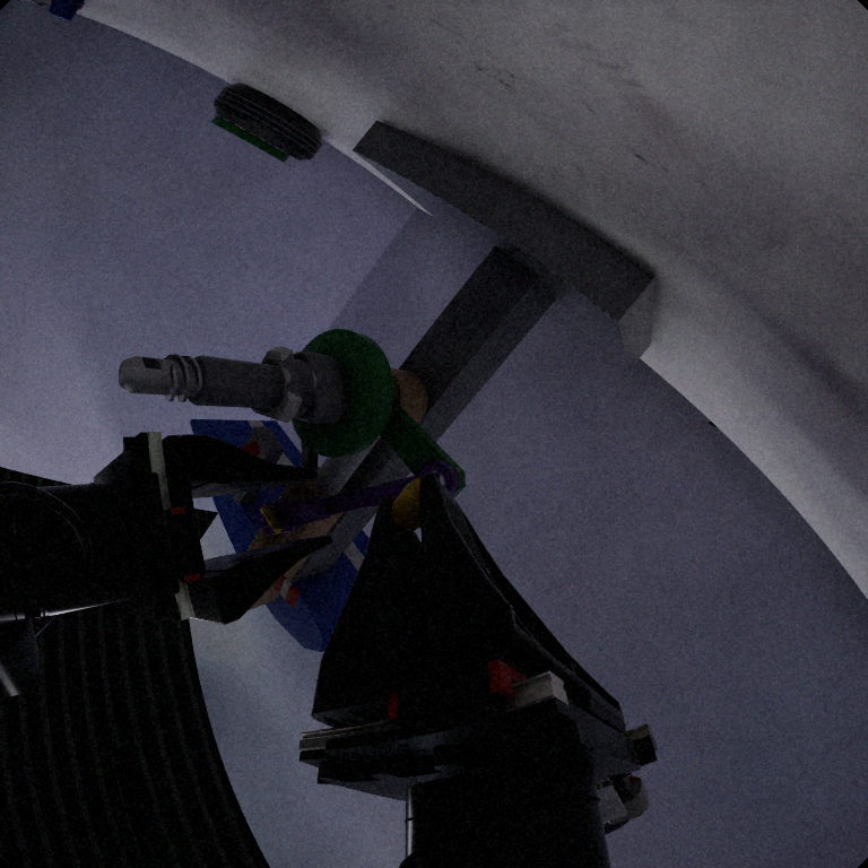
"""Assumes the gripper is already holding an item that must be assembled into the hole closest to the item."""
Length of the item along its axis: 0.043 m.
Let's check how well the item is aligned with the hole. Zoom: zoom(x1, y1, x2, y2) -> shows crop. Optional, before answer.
zoom(370, 420, 490, 540)
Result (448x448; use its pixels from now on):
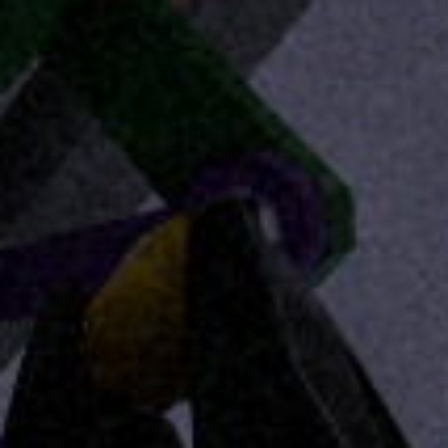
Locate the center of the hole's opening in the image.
(241, 229)
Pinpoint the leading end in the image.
(236, 207)
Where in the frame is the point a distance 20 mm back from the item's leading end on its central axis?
(199, 265)
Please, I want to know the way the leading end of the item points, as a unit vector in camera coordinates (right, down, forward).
[0.20, -0.23, 0.95]
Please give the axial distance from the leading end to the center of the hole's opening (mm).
2.3
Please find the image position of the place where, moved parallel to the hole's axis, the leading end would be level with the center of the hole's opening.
(244, 205)
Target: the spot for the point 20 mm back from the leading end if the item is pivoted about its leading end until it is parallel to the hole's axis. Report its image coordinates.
(150, 221)
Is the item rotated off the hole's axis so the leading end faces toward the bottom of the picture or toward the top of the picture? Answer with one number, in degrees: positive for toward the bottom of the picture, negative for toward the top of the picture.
-17
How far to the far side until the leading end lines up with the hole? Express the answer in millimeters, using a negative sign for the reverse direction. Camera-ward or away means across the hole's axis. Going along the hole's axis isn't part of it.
1.0
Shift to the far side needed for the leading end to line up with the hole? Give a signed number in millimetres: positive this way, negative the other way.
1.0
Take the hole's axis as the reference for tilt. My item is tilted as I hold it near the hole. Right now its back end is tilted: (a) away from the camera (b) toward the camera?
b
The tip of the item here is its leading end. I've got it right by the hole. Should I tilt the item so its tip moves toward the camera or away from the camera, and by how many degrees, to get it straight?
Tip toward the camera, 13°
